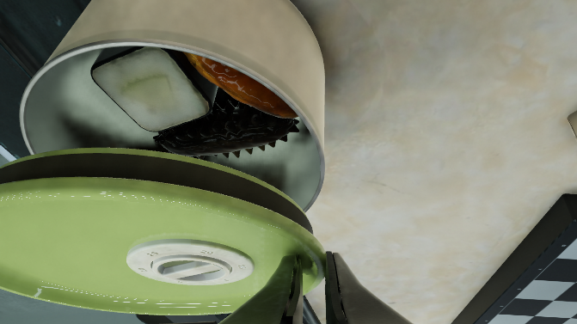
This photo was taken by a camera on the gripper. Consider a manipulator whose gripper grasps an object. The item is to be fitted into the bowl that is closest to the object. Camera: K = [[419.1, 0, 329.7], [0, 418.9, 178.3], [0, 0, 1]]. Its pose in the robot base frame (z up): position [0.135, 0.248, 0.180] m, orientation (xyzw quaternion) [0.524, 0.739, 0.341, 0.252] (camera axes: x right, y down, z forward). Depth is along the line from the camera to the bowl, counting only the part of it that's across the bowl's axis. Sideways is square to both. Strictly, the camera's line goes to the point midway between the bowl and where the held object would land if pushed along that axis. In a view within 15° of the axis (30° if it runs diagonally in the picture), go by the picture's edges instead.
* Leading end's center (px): (162, 232)
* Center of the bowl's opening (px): (183, 166)
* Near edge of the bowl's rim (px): (217, 60)
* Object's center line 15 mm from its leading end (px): (155, 272)
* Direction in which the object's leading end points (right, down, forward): [-0.04, -0.86, 0.51]
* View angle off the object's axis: 67.5°
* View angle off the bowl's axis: 51.6°

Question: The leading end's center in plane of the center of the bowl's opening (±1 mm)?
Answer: No
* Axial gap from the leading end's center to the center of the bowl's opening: 30.8 mm
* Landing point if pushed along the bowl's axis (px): (183, 167)

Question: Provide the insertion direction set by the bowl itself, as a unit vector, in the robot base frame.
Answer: [0.00, 0.00, -1.00]

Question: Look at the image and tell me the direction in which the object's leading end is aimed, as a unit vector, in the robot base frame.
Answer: [-0.14, -0.10, -0.99]

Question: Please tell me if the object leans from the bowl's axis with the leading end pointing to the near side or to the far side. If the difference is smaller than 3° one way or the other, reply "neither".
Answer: Near side

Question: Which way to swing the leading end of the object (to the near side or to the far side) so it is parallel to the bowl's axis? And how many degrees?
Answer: Far side, 7.1°

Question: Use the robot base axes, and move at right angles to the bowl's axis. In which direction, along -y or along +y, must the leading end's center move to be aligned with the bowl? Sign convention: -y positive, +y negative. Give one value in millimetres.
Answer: -0.1

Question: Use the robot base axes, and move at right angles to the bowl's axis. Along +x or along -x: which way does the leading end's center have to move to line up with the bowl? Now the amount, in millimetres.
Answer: -x, 0.6 mm

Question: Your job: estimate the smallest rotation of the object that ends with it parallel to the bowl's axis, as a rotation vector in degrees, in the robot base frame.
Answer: [6, -8, 0]

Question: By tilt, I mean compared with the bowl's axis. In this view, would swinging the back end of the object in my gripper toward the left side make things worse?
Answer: No
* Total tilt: 9.7°
